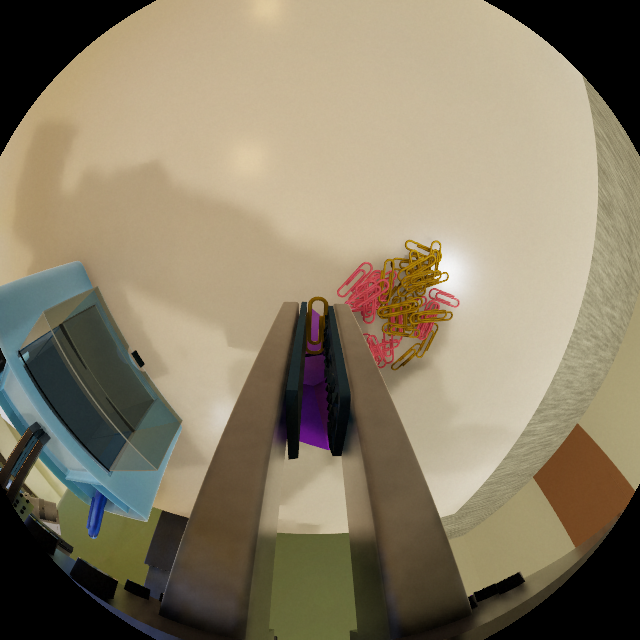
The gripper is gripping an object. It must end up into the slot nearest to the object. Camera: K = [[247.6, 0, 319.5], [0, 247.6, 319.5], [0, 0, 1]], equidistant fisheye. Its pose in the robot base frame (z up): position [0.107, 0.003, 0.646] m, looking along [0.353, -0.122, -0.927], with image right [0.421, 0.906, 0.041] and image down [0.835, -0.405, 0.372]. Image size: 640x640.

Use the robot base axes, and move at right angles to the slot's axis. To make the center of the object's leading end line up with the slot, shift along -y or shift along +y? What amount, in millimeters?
0.7 mm -y

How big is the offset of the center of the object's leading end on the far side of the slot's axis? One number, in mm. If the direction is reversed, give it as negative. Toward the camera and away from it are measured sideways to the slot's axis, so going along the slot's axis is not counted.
-2.0

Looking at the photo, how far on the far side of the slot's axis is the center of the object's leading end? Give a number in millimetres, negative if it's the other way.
-2.0

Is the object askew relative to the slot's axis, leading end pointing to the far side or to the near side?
Far side

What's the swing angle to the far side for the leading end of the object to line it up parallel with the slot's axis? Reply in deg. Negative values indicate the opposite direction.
-21

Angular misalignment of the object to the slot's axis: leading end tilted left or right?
Left

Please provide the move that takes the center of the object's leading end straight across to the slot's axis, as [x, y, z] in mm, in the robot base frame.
[-0.2, -0.7, -1.9]

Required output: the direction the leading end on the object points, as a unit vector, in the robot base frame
[0.84, -0.43, -0.34]

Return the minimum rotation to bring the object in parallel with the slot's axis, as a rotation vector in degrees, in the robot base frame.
[-5, -19, 11]
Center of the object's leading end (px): [313, 353]
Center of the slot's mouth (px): [312, 354]
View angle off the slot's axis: 61°
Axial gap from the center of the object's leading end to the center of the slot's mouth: 1.3 mm
